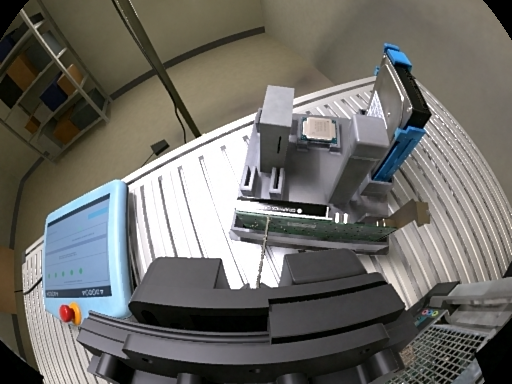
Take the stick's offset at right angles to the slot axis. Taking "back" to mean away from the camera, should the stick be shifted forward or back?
back
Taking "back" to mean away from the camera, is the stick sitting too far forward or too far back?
too far forward
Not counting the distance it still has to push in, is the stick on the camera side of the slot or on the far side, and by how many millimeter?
On the camera side, 8 mm.
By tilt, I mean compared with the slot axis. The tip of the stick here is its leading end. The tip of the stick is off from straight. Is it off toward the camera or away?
away
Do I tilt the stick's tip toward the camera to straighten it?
Yes.
